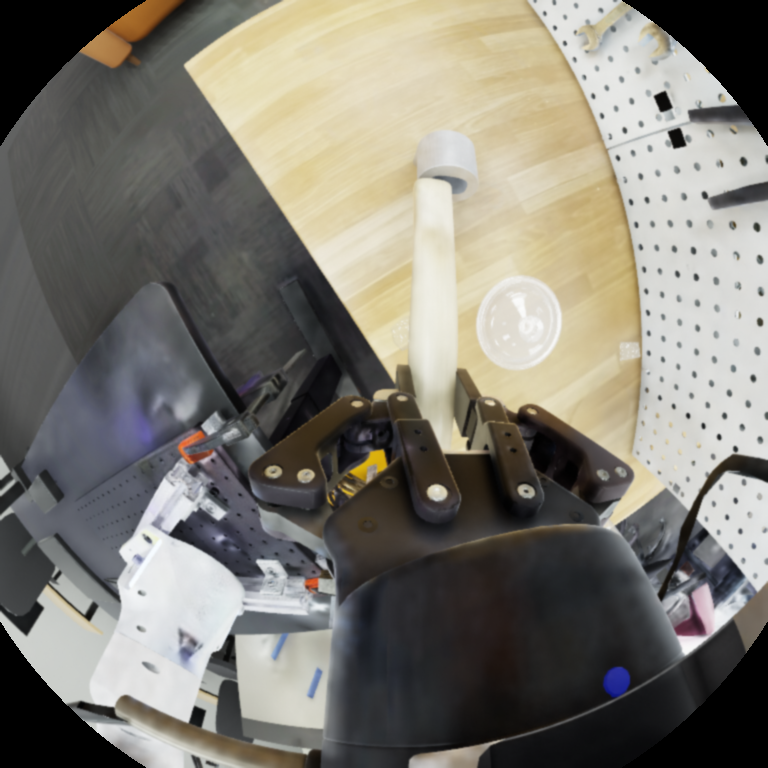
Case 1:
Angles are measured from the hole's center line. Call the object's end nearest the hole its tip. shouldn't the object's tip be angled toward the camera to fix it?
yes

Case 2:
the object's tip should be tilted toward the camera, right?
yes

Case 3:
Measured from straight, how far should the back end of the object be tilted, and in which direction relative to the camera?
5°, away from the camera

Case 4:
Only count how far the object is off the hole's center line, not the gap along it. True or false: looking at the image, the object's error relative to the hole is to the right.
False

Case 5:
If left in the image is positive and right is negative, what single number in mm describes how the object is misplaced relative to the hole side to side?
+11.5 mm
